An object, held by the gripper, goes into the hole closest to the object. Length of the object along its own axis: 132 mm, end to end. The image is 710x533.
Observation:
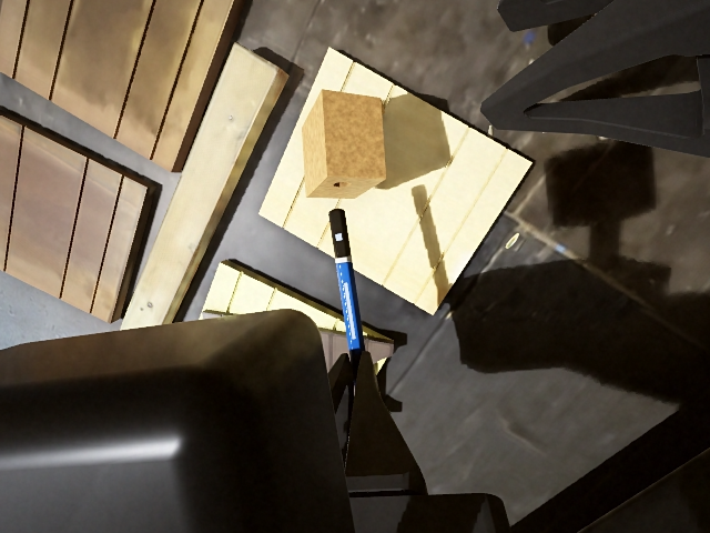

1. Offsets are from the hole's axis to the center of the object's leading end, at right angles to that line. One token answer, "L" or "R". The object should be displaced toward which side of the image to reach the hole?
R
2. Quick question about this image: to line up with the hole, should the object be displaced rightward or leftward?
It should be displaced rightward.
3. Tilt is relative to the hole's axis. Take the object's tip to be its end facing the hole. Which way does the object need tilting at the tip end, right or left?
Right
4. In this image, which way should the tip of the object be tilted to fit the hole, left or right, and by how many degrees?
Right, 5 degrees
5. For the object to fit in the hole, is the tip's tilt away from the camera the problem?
No
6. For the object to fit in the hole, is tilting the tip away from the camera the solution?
Yes
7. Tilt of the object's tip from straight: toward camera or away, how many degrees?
Toward, 5°
